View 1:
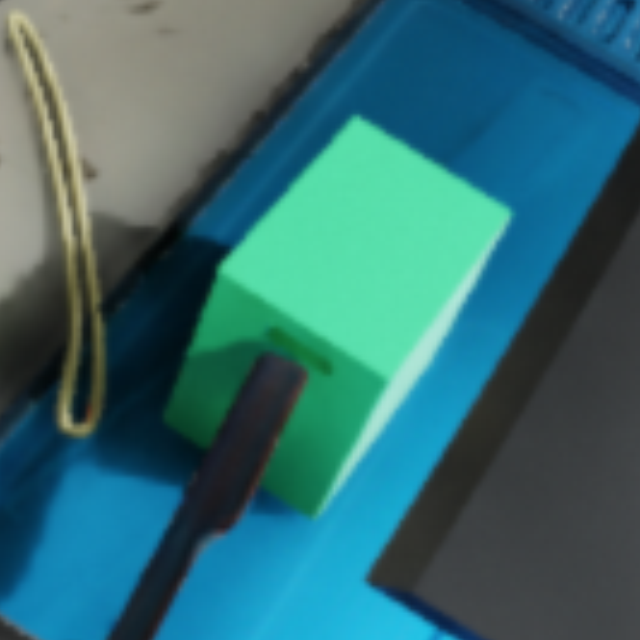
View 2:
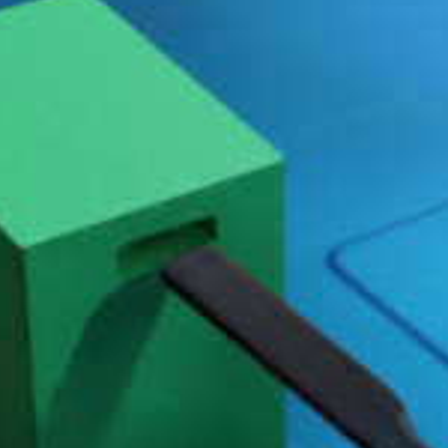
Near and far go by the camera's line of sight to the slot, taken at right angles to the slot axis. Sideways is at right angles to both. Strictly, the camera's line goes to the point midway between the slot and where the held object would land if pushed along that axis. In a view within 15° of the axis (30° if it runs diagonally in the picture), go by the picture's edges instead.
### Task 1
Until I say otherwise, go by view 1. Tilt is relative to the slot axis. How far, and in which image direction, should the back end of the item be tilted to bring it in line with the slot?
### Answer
8° to the left
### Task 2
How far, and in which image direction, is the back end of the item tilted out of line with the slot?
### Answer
8° to the right
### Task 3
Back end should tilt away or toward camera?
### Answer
toward
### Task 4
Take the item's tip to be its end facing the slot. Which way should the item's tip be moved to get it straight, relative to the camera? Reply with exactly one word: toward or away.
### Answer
away
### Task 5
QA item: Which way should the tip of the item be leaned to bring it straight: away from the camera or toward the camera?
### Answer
The tip should be leaned 6° away from the camera.
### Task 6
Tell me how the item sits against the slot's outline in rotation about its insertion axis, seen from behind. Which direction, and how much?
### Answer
Clockwise, 11 degrees
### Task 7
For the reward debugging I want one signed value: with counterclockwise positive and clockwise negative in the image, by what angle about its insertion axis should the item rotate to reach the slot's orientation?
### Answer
11°
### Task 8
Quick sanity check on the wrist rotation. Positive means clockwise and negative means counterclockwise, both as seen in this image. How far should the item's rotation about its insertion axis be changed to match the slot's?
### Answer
-11°
